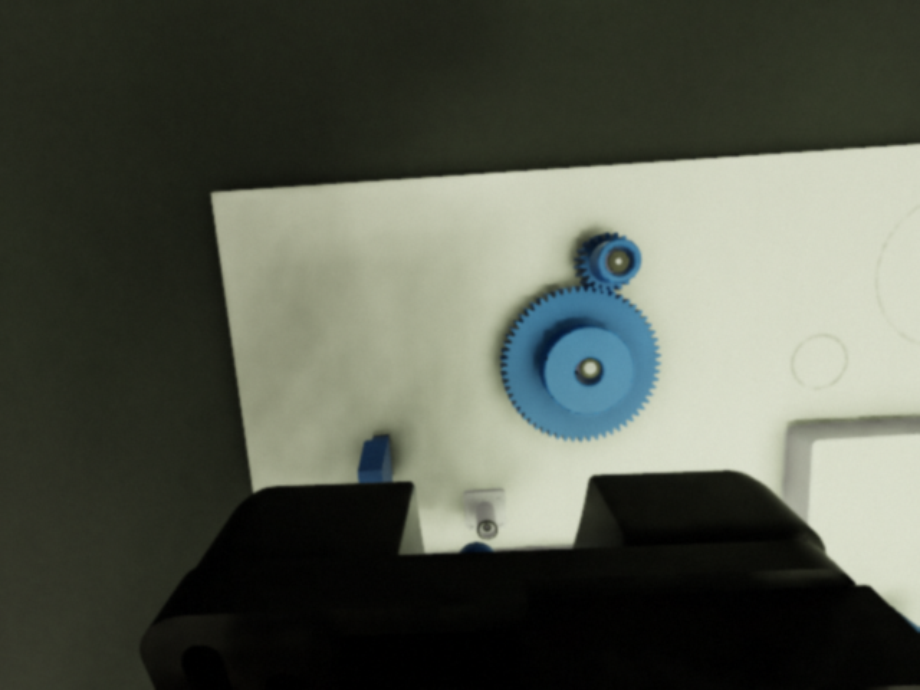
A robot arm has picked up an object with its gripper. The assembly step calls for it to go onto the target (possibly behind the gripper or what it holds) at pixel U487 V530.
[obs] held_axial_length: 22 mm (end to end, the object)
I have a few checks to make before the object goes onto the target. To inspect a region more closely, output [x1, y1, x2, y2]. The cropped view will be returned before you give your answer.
[400, 460, 550, 610]
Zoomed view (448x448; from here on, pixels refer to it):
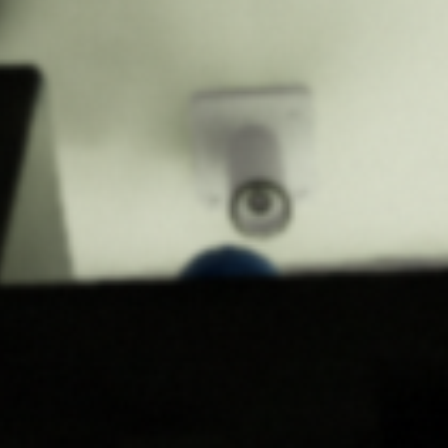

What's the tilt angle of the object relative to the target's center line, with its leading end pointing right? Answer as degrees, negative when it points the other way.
-1

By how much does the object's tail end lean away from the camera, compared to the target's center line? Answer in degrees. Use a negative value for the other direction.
-5

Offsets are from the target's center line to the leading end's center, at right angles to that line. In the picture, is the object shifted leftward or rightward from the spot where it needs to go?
It's shifted leftward.

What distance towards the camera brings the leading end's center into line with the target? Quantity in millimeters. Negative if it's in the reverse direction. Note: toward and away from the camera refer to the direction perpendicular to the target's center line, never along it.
2.4

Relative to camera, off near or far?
Far
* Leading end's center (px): (229, 301)
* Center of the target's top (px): (260, 211)
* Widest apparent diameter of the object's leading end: 120 px
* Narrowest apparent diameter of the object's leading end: 116 px
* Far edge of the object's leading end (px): (234, 360)
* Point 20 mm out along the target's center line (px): (271, 311)
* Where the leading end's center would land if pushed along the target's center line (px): (225, 231)
